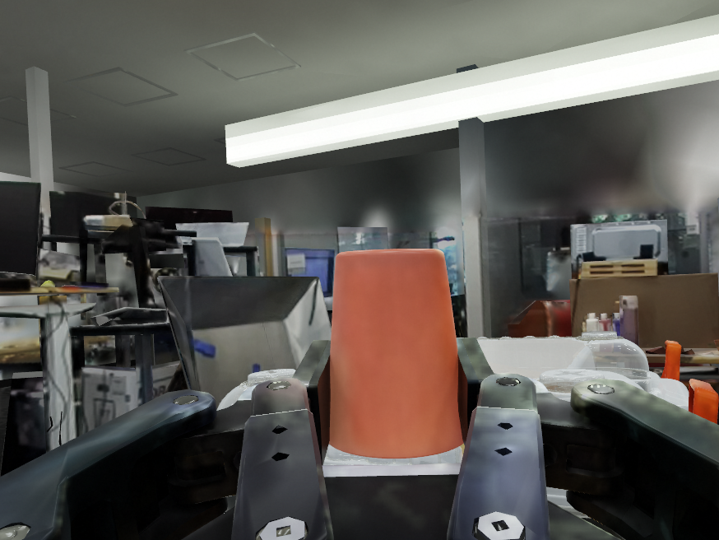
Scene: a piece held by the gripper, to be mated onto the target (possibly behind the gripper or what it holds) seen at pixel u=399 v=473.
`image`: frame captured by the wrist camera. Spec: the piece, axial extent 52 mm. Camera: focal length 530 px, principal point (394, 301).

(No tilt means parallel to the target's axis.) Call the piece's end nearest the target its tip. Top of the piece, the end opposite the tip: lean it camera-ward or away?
Away
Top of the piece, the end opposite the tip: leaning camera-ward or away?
Camera-ward
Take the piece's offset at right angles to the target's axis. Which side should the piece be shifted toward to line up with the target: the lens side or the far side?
the lens side
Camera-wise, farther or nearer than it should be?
Farther
